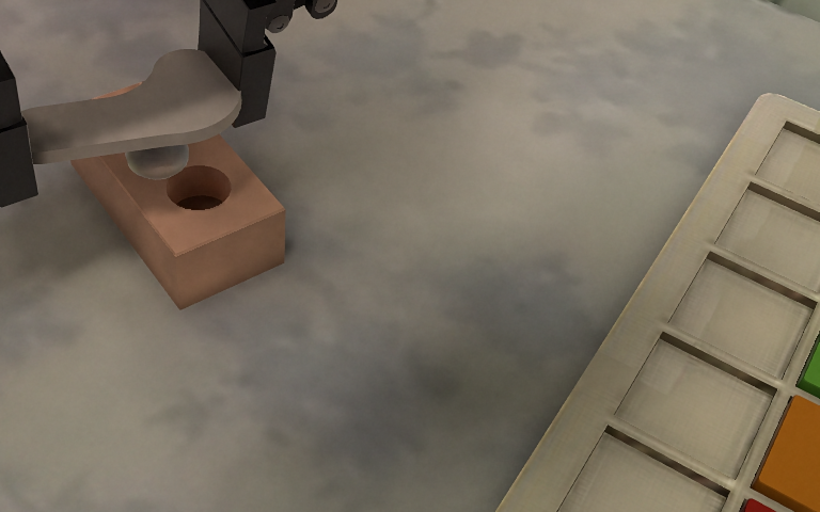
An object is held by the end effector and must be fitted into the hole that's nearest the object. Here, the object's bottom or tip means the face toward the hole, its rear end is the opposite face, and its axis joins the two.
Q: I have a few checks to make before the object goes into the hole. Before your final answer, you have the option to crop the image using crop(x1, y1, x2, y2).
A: crop(50, 50, 310, 310)
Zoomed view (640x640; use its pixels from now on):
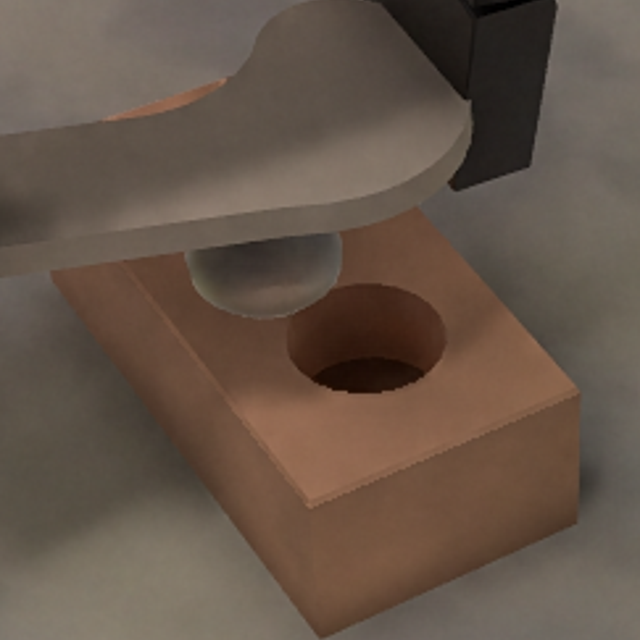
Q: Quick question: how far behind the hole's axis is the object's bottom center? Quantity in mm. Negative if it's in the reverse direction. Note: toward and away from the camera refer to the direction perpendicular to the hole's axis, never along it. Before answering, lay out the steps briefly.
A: Bottom at (268, 286), hole at (366, 337)
Gap along the axis ≈ 12.3 mm
Pushed straight in, it lands at (278, 390)
Its miss has a component of 47.9 px toward the viewer
Scale that way ≈ 8.02 px/mm
Offset = 47.9 / 8.02 = 6.0 mm
Answer: -6.0
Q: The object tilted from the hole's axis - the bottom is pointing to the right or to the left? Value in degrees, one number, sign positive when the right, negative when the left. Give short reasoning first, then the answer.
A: Bottom at (268, 286)
10 mm back along its center line: (257, 195)
If it were straight, that would be at (260, 195)
The difference has a component of 3.2 px to the left
At about 12.79 px/mm, that's 3.2 / 12.79 = 0.3 mm
Its rear end leans asin(0.3 / 10) = 2° that way, so its bottom points to the right
Answer: 2
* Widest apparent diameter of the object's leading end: 132 px
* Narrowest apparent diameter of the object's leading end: 87 px
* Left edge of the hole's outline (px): (285, 342)
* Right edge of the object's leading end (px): (334, 281)
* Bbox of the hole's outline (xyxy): [285, 283, 446, 393]
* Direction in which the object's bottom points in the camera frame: [-0.08, 0.68, 0.73]
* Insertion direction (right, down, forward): [-0.10, 0.67, 0.73]
